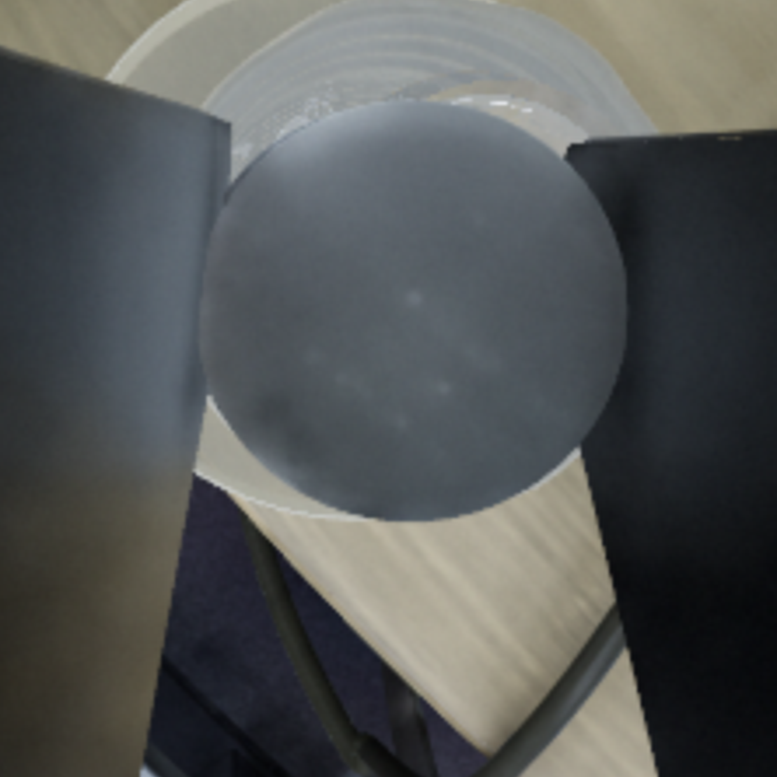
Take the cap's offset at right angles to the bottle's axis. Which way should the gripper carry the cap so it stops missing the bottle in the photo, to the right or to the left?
It should carry it to the right.
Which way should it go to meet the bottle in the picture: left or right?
Right
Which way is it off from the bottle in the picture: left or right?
Left
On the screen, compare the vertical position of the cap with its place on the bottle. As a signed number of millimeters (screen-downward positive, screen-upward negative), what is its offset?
+5 mm
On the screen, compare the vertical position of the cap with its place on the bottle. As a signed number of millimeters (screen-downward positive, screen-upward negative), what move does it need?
-5 mm
